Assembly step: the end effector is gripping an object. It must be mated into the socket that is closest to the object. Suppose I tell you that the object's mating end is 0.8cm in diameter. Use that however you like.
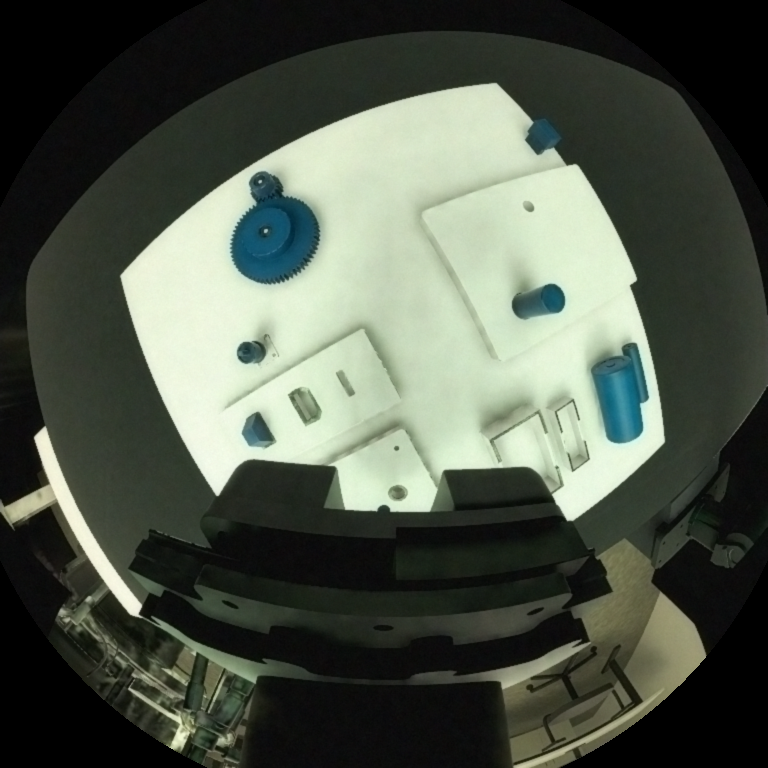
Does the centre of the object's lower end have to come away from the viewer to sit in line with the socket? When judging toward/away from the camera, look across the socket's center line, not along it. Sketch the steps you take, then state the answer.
Leading end at (383, 510), socket at (398, 493)
Gap along the axis ≈ 17.4 mm
Pushed straight in, it lands at (383, 496)
Its miss has a component of 2.8 px away from the viewer
Scale that way ≈ 1.28 px/mm
Offset = 2.8 / 1.28 = 2.2 mm
=> No
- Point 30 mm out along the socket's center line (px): (400, 517)
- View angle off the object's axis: 24°
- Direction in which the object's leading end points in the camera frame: [0.00, 0.02, 1.00]
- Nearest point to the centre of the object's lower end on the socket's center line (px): (399, 506)
